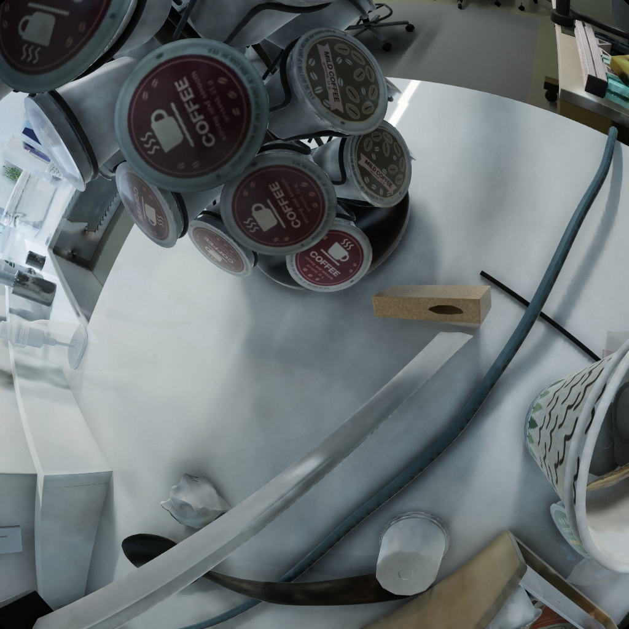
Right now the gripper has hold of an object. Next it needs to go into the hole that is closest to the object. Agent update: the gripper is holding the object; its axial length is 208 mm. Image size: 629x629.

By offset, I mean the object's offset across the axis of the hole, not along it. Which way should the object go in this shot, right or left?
It should go left.

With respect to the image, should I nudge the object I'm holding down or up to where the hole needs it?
up

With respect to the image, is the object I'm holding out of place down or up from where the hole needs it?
down

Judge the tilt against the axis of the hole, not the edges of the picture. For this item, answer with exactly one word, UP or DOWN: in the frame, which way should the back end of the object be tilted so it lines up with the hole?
DOWN

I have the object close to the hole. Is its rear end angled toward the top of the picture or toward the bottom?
Top

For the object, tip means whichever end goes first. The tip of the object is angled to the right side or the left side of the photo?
It is angled to the left side.
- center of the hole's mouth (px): [445, 309]
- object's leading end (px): [456, 333]
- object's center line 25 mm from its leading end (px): [440, 354]
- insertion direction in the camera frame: [0.68, -0.31, 0.67]
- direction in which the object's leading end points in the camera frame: [0.64, -0.27, 0.72]
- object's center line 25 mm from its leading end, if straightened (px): [436, 356]
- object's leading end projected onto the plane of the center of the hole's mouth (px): [458, 331]
